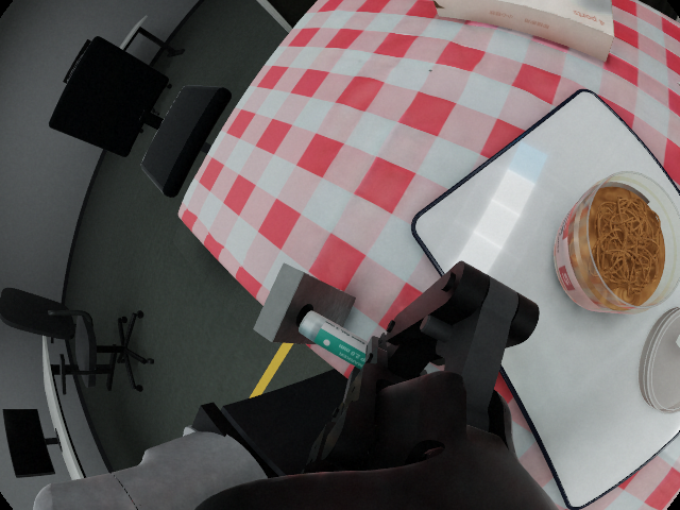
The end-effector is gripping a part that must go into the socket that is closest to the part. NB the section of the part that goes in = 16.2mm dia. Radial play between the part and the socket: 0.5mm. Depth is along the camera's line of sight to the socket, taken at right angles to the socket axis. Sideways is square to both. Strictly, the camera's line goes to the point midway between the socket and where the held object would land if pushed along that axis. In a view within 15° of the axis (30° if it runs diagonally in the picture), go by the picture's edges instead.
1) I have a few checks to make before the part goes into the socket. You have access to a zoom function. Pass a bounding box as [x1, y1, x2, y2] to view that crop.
[250, 250, 390, 390]
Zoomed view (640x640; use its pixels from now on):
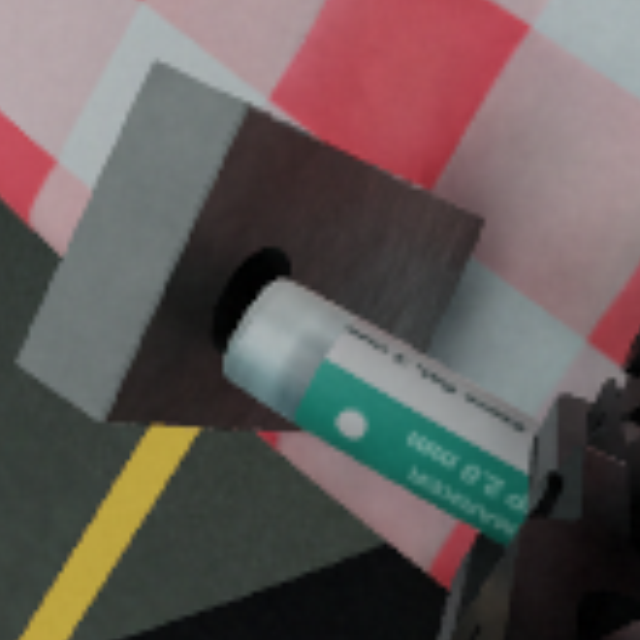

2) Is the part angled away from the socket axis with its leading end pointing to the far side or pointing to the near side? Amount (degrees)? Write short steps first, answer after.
If it were straight, the part would be seen about 61° from end-on
It's seen about 78° from end-on
Its tail end leans 78 - 61 = 17° to the far side, so its leading end points to the near side
Answer: near side, 17 degrees

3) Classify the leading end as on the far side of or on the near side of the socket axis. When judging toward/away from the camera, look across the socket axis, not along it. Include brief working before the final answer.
Leading end at (249, 324), socket at (252, 302)
Gap along the axis ≈ 5.6 mm
Pushed straight in, it lands at (218, 306)
Its miss has a component of 28.2 px to the near side
Scale that way ≈ 3.71 px/mm
Offset = 28.2 / 3.71 = 7.6 mm
Answer: near side

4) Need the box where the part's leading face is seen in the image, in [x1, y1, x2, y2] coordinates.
[217, 274, 280, 372]

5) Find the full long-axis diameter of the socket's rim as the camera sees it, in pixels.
122 px

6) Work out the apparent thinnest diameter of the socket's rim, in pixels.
61 px

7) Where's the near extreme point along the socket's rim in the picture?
(224, 286)

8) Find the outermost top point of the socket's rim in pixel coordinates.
(282, 249)

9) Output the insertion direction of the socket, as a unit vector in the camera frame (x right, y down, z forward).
[-0.82, -0.32, 0.48]

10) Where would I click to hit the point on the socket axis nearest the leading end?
(283, 319)

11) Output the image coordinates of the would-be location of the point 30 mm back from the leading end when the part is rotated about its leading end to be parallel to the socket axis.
(439, 427)
